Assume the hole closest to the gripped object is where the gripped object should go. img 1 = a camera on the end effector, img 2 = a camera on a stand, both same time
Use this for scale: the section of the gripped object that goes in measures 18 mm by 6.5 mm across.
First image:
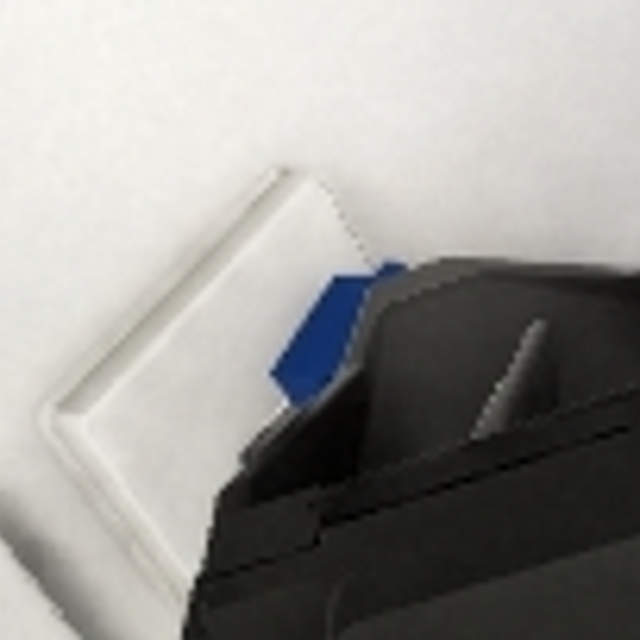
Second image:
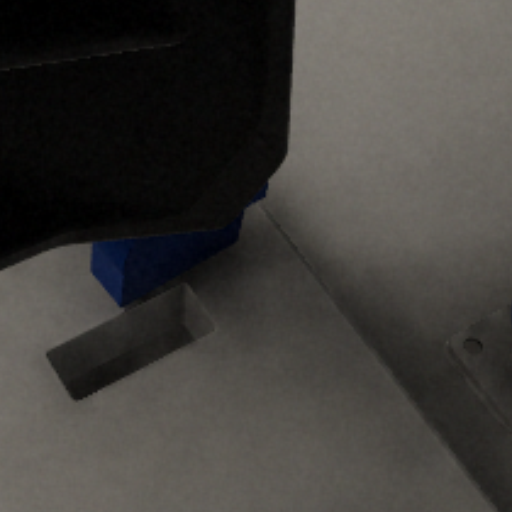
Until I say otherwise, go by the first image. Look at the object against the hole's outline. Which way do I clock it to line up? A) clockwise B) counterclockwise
A
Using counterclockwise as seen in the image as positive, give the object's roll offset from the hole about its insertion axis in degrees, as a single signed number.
6
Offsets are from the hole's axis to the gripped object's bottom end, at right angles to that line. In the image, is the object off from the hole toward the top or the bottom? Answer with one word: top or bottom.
top
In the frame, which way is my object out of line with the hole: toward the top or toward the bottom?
top
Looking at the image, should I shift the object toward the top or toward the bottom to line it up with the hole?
Shift it toward the bottom of the image.
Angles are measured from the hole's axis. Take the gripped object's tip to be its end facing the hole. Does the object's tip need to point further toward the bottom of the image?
No
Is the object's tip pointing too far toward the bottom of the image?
Yes
